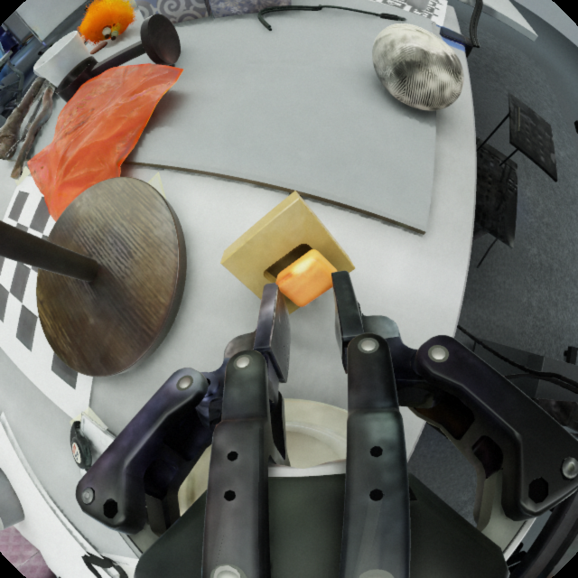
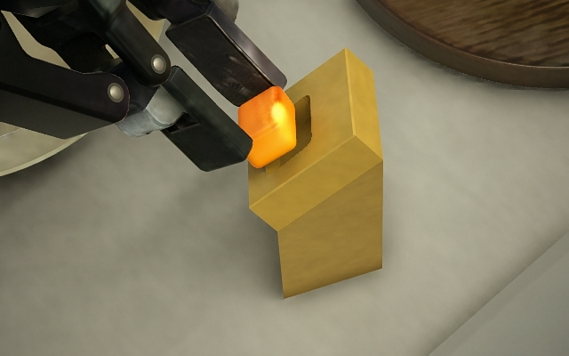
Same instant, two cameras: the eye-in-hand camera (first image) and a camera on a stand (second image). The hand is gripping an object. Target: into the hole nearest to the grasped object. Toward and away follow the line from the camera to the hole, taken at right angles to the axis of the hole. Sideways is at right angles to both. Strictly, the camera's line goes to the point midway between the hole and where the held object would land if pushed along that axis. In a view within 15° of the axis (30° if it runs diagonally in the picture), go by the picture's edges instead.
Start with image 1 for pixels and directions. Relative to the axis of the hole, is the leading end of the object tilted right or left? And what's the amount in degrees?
3.1° right
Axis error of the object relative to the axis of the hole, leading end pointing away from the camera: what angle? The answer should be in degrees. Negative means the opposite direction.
8.9
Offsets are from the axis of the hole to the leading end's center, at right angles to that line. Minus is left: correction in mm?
-4.1 mm
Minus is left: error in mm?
4.1 mm
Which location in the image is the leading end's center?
[306, 272]
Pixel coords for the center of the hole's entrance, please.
[297, 270]
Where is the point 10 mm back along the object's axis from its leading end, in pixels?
[307, 281]
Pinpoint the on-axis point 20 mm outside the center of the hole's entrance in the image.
[302, 296]
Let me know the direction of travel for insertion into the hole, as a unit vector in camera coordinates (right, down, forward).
[-0.08, -0.55, 0.83]
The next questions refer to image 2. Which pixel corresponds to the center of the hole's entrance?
[288, 134]
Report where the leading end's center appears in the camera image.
[277, 139]
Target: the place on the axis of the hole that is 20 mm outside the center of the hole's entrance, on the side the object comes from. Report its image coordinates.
[245, 98]
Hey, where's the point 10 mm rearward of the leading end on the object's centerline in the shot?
[260, 119]
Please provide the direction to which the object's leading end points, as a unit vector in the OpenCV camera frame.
[0.53, 0.62, 0.58]
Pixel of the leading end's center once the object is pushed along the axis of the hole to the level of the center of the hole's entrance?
[284, 145]
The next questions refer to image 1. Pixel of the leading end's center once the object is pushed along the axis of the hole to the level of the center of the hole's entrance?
[305, 268]
